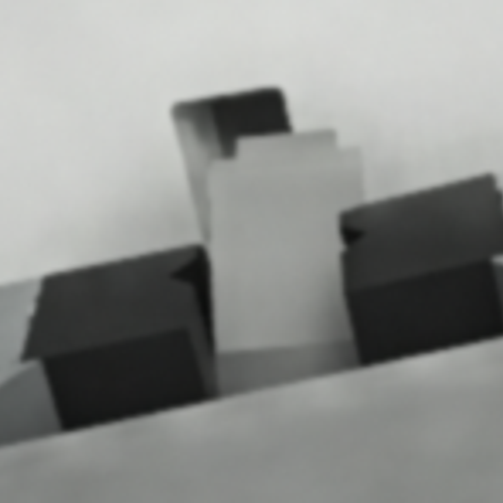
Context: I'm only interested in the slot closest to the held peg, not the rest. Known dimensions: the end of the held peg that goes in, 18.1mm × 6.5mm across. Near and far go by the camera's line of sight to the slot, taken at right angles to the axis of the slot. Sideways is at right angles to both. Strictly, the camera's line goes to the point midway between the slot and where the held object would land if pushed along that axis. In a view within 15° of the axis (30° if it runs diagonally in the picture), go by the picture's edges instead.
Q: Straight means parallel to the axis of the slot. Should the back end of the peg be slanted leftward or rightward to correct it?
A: It should be slanted leftward.
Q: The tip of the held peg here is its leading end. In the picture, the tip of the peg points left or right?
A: left
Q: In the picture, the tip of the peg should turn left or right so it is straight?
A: right
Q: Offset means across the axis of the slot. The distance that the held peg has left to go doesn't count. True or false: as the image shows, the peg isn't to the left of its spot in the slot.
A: True
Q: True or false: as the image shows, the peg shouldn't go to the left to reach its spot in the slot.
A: False
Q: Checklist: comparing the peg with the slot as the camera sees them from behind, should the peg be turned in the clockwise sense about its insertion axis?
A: No
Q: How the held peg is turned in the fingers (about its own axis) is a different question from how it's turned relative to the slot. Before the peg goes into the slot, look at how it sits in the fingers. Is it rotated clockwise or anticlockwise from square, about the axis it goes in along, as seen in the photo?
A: It's rotated clockwise from square.
